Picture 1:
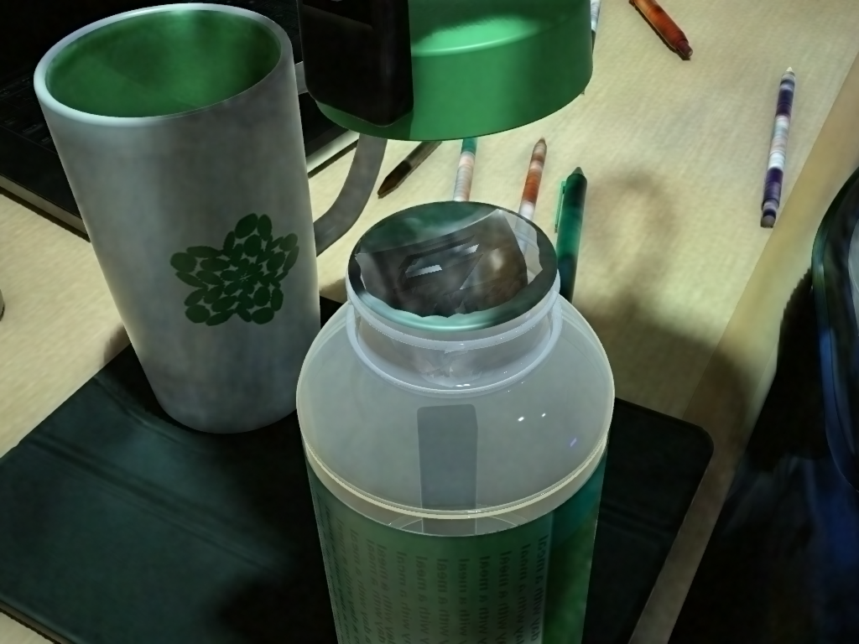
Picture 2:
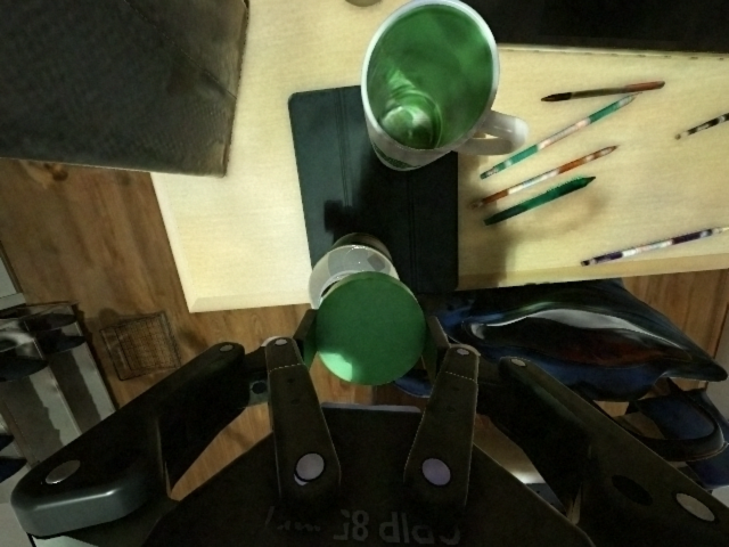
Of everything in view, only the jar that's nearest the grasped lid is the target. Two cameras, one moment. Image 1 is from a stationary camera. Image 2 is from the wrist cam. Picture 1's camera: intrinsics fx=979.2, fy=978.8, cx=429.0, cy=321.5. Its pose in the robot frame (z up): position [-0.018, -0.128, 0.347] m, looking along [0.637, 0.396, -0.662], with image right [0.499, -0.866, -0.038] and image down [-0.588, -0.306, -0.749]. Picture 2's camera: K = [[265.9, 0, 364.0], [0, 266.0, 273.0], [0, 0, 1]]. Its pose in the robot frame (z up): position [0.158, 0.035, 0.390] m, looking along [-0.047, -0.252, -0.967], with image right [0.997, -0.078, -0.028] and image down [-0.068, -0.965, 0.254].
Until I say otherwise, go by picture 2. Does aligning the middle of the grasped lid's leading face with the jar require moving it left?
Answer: yes
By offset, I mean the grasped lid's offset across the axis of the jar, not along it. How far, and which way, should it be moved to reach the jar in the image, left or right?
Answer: 12.9 mm left
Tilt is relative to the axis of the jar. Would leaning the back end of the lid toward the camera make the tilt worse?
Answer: Yes
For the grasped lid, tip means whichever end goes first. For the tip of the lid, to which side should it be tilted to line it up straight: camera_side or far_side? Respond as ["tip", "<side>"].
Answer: ["tip", "camera_side"]
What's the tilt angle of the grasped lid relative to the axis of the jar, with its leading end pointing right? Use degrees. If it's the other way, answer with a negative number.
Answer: 0
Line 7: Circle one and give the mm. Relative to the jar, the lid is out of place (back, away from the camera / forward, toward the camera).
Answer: Forward, toward the camera, 9.7 mm
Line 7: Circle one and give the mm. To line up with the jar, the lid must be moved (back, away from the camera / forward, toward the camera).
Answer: Back, away from the camera, 9.7 mm
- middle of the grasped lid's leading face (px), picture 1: (452, 76)
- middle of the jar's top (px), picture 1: (452, 258)
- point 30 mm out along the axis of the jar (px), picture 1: (449, 145)
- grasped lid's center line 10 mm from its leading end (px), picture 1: (447, 32)
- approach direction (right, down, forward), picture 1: [0.04, 0.75, 0.66]
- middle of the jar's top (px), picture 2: (350, 310)
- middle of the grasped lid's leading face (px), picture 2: (369, 321)
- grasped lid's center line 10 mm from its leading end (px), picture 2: (369, 328)
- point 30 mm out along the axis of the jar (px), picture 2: (347, 328)
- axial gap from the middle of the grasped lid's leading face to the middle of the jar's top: 37.3 mm
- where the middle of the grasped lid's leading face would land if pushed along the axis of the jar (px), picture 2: (370, 299)
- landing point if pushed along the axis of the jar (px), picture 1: (455, 217)
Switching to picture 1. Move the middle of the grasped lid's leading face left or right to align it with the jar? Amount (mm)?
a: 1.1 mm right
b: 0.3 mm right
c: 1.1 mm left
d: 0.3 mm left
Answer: c
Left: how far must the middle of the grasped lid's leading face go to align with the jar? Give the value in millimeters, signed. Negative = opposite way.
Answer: +1.1
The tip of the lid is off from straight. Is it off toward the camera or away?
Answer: toward
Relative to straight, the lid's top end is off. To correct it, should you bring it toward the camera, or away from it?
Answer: toward
